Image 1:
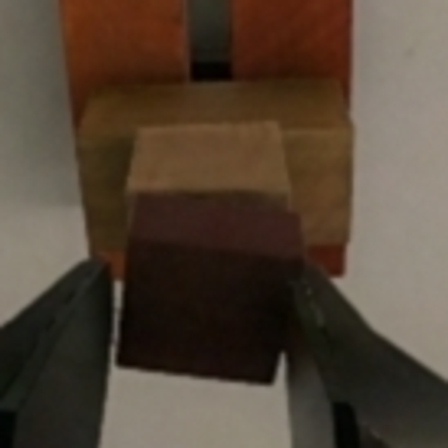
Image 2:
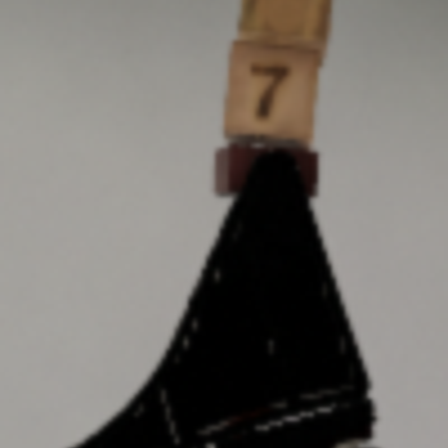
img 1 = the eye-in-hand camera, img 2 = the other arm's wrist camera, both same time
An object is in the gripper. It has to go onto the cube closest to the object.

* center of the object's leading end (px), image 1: [207, 267]
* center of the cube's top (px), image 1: [210, 260]
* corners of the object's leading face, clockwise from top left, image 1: [135, 188], [302, 211], [271, 336], [121, 318]
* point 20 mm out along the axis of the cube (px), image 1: [209, 326]
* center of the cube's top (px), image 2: [267, 142]
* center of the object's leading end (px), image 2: [266, 149]
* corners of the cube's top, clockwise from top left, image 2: [222, 132], [313, 143], [310, 151], [223, 141]
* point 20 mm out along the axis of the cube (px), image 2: [261, 205]
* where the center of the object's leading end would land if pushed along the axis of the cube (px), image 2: [267, 142]
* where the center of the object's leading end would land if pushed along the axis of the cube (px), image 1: [207, 260]

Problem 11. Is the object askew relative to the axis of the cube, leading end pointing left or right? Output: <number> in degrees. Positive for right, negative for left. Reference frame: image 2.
-3

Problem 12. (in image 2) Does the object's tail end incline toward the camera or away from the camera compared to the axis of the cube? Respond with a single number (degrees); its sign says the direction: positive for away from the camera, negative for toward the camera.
1

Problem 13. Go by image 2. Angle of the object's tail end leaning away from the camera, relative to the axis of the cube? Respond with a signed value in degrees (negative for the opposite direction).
1

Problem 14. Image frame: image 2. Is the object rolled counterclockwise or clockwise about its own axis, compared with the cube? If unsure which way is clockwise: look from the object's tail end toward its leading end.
clockwise

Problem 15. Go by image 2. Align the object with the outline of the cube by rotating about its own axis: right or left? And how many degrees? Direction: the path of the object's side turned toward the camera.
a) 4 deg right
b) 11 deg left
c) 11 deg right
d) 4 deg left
b
